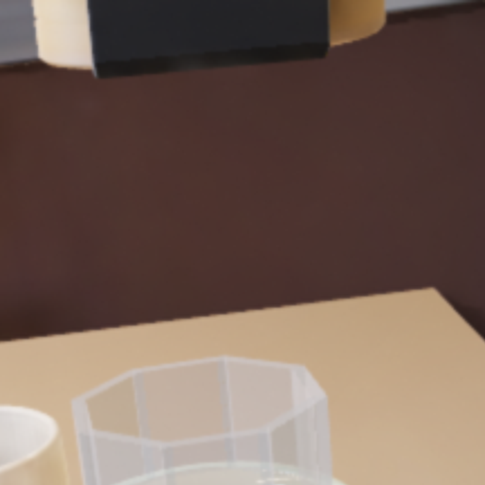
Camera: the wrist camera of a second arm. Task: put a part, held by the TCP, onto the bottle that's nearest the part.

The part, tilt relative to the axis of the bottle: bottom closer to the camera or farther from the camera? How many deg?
0 degrees
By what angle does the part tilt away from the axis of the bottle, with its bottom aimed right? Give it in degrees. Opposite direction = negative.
-1
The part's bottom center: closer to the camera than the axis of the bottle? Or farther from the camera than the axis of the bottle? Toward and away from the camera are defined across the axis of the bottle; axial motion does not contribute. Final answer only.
farther
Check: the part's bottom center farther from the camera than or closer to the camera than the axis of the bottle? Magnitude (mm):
3.8 mm farther
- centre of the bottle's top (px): [196, 398]
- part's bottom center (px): [211, 42]
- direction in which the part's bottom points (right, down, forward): [0.09, 0.90, 0.42]
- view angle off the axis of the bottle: 71 degrees
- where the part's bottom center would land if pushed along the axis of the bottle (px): [241, 380]
